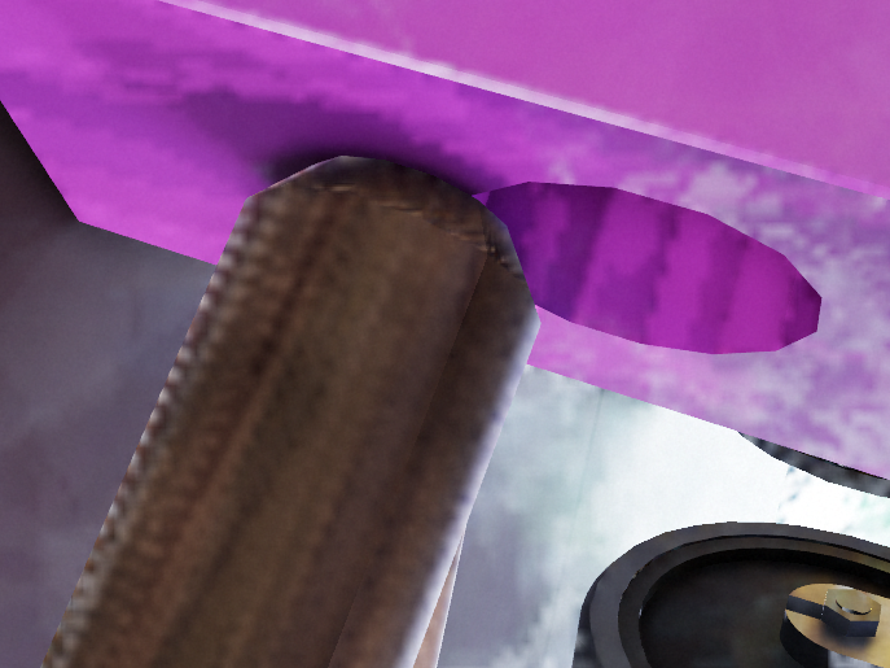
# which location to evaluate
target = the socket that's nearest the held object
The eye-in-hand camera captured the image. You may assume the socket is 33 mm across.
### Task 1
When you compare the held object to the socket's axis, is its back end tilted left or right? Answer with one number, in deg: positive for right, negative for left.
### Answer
-2
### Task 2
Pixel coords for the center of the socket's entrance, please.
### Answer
(629, 275)
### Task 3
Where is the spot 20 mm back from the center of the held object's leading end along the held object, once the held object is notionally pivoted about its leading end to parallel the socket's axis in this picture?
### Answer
(336, 413)
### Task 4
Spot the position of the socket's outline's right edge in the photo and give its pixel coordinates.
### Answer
(813, 335)
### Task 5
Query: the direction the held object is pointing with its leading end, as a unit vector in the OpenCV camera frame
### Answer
[0.38, -0.88, 0.28]
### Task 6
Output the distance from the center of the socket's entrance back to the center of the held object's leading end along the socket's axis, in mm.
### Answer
0.8
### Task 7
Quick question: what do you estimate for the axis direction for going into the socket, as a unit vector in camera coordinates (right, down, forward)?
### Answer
[0.35, -0.89, 0.29]
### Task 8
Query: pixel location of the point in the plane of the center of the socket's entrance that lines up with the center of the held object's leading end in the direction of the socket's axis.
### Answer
(412, 206)
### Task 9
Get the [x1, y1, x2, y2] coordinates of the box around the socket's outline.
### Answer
[452, 183, 819, 353]
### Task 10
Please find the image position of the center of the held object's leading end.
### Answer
(410, 213)
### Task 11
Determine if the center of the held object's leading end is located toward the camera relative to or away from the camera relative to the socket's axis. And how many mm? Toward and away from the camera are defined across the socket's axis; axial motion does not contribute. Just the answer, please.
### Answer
0.1 mm away
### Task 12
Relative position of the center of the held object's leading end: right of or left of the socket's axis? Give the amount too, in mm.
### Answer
20.4 mm left
